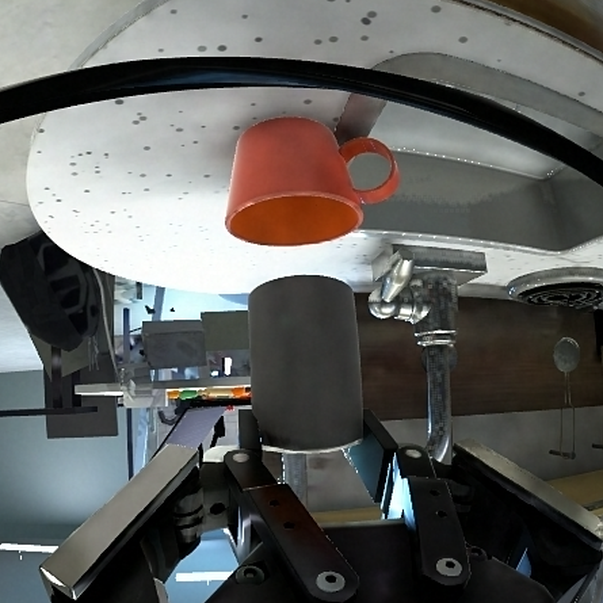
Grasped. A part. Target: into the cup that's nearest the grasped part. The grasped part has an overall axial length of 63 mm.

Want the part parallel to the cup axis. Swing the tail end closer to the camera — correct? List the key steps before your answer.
If it were straight, the part would be seen about 77° from end-on
It's seen about 67° from end-on
Its tail end leans 77 - 67 = 10° closer to the camera, so its leading end points farther from the camera
Final answer: No
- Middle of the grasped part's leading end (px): (300, 296)
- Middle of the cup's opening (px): (294, 224)
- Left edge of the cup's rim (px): (230, 229)
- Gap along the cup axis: 31.9 mm
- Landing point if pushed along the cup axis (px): (294, 224)
